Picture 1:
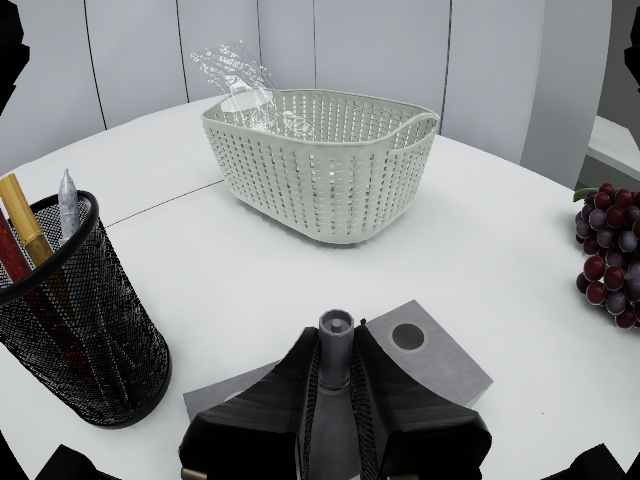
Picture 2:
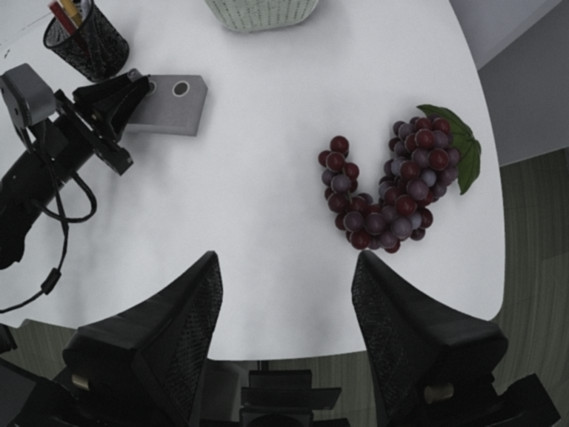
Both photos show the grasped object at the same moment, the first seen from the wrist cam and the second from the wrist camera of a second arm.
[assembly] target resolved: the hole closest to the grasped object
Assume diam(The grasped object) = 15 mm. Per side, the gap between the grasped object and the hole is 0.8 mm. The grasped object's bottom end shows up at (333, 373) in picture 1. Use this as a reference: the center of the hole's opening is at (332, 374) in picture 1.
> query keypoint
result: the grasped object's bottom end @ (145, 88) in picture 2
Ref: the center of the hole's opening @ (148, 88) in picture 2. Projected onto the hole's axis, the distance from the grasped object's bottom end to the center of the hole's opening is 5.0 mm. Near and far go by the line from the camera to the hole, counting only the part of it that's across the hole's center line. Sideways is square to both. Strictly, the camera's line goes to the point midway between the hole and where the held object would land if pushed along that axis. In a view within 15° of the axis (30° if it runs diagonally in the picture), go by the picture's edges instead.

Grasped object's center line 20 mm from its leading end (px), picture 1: (335, 348)
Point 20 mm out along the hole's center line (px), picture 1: (333, 351)
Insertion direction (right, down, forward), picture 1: [0.02, 0.80, 0.60]
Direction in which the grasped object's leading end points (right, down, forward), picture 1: [0.01, 0.82, 0.57]
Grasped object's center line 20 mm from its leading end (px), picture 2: (138, 80)
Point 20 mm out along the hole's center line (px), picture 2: (141, 80)
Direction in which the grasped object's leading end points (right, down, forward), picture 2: [-0.03, 0.06, 1.00]
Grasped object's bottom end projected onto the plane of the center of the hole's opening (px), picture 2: (147, 90)
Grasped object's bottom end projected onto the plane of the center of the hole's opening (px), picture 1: (333, 379)

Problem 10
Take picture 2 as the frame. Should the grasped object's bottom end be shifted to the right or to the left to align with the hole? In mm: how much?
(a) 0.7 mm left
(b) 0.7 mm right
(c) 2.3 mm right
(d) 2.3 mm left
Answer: c

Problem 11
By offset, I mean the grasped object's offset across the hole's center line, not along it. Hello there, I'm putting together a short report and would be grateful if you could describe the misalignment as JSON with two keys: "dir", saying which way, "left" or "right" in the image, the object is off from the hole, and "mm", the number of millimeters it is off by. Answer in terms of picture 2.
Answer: {"dir": "left", "mm": 2.3}

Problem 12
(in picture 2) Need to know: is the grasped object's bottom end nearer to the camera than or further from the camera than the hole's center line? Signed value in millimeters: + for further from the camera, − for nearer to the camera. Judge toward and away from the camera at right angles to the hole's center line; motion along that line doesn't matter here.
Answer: -0.6

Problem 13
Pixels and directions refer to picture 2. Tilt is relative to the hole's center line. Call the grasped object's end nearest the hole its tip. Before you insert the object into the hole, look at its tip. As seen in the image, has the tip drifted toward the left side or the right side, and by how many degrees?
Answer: The left side, 2 degrees

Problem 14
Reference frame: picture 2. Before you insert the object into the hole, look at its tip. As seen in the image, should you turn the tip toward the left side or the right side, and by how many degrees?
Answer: The right side, 2 degrees
